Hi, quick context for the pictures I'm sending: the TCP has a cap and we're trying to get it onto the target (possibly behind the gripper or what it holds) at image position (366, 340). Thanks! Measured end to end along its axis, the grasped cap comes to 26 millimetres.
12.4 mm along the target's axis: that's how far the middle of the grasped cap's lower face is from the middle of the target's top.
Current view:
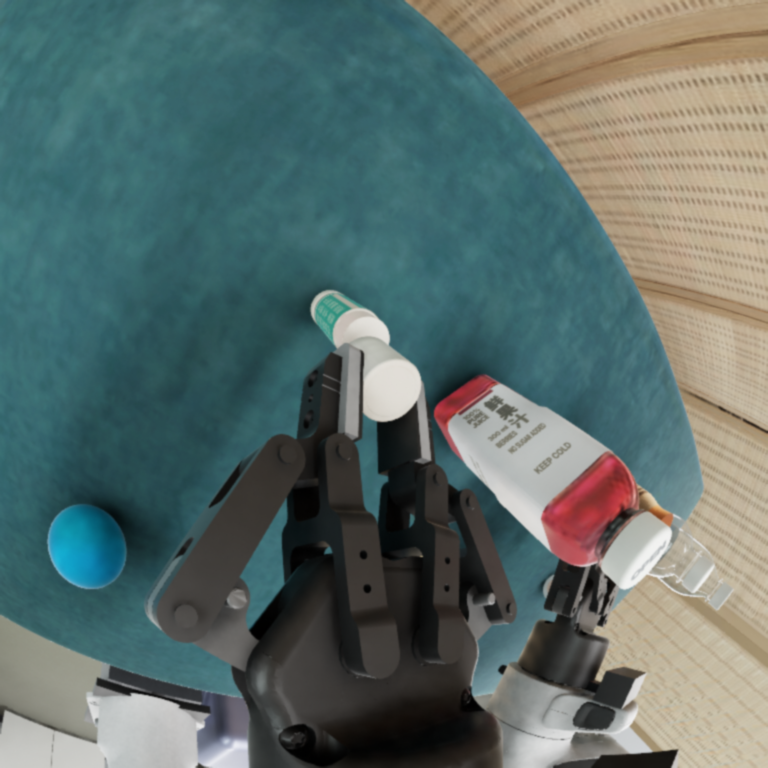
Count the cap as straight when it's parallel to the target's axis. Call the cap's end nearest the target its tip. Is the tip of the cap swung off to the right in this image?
No.
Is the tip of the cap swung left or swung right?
It's swung left.
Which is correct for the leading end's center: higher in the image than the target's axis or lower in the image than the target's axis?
Lower
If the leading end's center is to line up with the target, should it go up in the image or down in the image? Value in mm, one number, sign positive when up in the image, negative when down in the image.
7
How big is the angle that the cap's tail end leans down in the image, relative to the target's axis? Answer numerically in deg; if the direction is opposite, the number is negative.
5
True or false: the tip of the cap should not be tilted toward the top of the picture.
True
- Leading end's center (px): (364, 364)
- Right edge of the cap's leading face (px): (391, 360)
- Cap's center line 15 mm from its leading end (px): (379, 379)
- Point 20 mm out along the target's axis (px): (381, 353)
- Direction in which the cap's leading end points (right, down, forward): [-0.42, -0.42, 0.81]
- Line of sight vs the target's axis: 22°
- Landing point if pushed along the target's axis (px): (356, 356)
